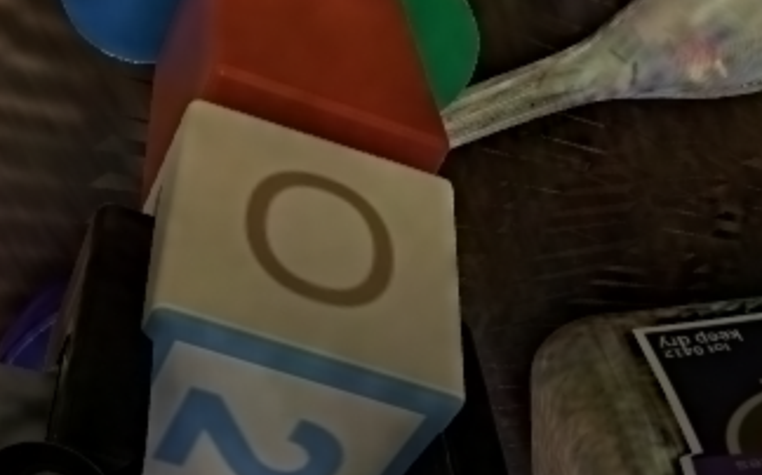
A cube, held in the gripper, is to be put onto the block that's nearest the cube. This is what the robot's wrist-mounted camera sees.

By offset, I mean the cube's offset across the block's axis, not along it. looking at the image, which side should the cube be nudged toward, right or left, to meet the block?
right
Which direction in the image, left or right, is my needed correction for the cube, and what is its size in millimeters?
Right, 1.5 mm
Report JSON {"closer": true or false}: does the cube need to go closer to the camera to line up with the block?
{"closer": false}
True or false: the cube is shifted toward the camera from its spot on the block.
True
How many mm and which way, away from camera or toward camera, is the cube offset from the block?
0.9 mm toward the camera.
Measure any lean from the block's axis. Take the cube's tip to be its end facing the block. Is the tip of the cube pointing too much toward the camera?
Yes
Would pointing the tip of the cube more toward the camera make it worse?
Yes
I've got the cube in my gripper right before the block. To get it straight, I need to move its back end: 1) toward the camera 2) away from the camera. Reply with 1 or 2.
1
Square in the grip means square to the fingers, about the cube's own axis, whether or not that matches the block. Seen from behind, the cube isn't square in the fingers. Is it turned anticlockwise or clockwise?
anticlockwise
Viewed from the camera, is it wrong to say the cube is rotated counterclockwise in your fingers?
No
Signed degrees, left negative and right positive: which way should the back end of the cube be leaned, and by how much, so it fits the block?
+7°
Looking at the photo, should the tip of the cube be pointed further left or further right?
It should be pointed further left.
